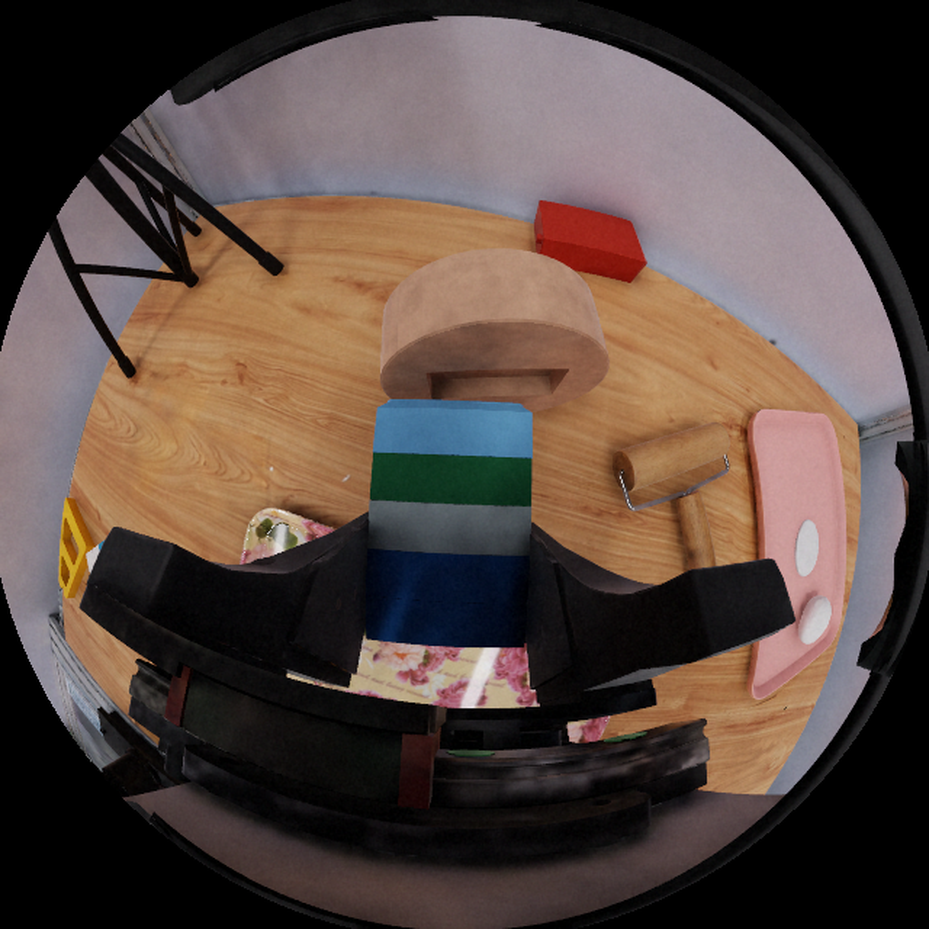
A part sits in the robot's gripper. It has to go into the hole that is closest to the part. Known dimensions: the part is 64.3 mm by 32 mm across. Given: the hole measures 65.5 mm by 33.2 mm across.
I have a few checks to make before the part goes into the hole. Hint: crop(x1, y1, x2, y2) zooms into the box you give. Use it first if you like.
crop(160, 230, 640, 710)
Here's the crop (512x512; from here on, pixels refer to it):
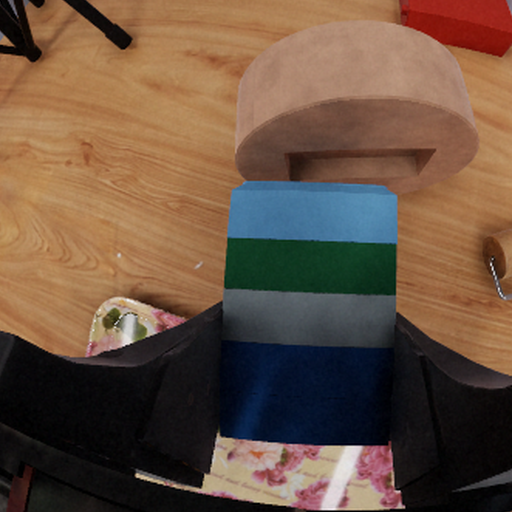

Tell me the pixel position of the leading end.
(315, 192)

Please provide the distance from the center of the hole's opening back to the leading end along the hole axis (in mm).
14.7

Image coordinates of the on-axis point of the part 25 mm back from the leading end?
(312, 250)

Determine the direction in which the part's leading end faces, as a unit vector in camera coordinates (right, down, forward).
[0.04, -0.99, 0.17]

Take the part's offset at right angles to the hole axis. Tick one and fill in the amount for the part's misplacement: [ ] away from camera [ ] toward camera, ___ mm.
Toward camera, 7.5 mm

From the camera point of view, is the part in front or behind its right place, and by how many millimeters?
In front, 7.5 mm

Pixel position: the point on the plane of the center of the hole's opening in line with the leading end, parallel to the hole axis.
(313, 161)

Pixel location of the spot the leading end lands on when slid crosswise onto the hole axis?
(361, 195)

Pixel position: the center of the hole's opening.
(358, 165)

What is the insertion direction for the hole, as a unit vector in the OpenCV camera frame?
[-0.06, -0.98, 0.16]

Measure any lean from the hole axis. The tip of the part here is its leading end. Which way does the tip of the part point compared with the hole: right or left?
Right

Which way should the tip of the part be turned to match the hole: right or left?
Left
